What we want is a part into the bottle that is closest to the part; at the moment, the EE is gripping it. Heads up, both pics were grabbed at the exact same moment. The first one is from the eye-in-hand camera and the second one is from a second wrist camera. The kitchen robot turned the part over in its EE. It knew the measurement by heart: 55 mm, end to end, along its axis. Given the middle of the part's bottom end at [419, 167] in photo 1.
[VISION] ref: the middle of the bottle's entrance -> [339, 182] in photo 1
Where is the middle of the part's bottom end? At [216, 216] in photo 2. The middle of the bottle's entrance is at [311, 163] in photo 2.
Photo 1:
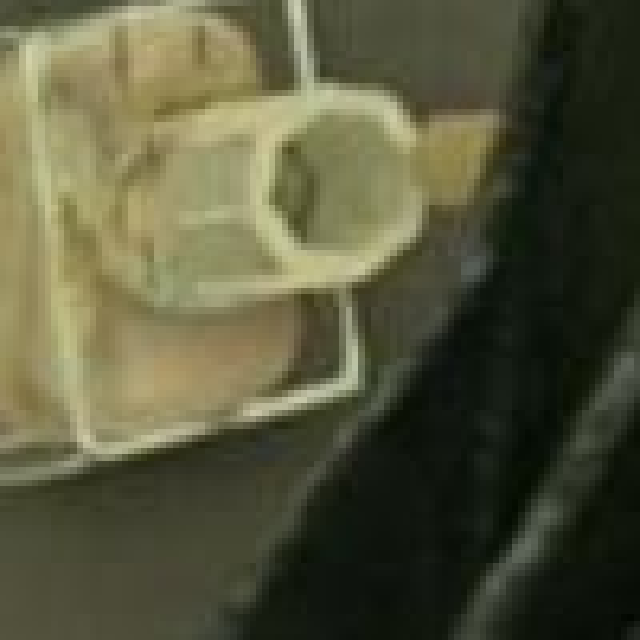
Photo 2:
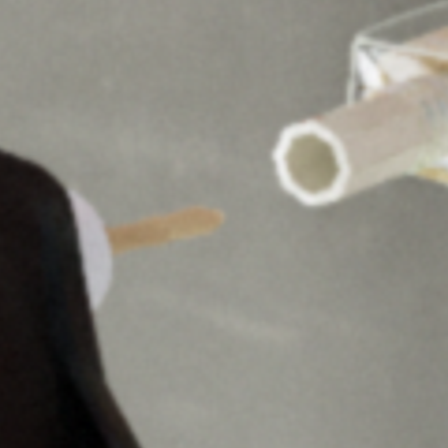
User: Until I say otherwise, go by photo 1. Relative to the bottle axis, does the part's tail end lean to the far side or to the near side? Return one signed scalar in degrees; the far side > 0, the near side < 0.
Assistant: 7
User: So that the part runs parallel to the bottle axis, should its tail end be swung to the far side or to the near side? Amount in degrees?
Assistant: near side, 7°
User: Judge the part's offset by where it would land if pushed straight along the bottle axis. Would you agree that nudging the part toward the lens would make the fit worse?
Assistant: Yes
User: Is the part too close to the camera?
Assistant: Yes.
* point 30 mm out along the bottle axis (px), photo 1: [537, 142]
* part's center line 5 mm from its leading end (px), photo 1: [463, 157]
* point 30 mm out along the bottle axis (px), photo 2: [153, 226]
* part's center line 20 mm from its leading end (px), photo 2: [104, 243]
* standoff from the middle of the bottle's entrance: 18.4 mm
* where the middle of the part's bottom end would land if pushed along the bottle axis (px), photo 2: [310, 178]
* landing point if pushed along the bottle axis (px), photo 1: [305, 190]
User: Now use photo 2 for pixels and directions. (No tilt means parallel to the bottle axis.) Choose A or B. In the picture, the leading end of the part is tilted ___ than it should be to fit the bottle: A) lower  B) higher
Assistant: A
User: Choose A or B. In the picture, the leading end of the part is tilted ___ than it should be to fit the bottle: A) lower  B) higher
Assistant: A
